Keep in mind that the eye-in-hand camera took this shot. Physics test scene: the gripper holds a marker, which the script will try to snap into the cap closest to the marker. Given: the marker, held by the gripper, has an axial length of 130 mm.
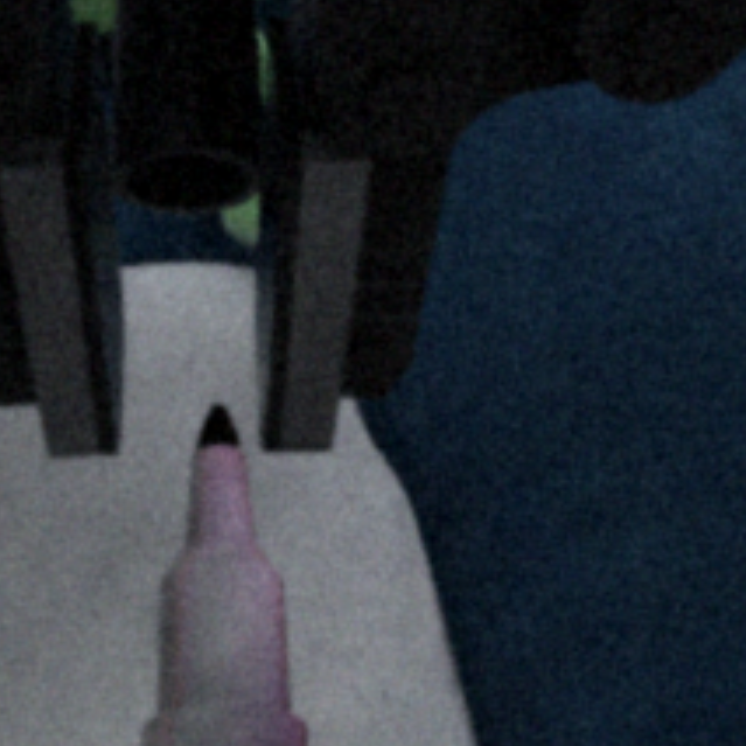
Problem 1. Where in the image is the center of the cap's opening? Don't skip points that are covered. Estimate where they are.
(187, 182)
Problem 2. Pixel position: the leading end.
(217, 408)
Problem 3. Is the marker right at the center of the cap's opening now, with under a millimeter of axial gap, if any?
No
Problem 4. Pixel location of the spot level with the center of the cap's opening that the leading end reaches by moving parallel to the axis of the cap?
(215, 206)
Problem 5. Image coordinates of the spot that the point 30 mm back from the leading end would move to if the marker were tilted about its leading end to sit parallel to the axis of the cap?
(221, 708)
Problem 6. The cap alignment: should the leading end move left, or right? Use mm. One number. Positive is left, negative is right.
2.8
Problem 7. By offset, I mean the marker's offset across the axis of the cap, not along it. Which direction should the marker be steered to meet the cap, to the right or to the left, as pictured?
It should be steered to the left.
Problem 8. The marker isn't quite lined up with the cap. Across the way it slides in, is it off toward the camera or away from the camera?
away
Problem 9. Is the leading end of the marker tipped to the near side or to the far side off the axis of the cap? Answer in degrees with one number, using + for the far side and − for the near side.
18
